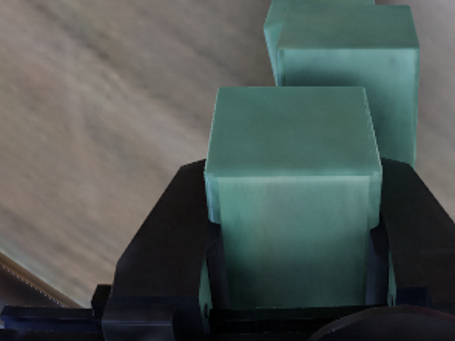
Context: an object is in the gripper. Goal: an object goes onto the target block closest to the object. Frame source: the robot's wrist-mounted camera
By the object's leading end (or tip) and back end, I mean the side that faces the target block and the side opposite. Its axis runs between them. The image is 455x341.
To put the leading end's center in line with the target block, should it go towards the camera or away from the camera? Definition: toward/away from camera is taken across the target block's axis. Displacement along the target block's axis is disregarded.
Towards
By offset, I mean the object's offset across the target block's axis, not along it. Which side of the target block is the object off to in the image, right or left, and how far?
Left, 11.3 mm
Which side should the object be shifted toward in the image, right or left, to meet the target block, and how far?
Right, 11.3 mm
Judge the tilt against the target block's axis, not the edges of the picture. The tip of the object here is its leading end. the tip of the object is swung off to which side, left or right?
left
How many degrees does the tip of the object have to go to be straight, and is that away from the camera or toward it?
4.2°, away from the camera
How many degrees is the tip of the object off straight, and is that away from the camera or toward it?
4.2°, toward the camera
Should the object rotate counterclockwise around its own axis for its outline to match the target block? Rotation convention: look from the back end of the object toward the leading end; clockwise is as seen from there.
Yes
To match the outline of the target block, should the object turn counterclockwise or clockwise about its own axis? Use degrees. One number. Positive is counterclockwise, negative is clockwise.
1.5
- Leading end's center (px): (293, 207)
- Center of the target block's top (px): (347, 175)
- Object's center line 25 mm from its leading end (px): (297, 288)
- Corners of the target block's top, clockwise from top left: (274, 48), (420, 48), (407, 280), (286, 278)
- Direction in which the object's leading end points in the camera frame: [-0.06, -0.52, 0.85]
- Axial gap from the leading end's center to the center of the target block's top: 6.7 mm
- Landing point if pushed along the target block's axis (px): (295, 191)
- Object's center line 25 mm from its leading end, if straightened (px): (282, 280)
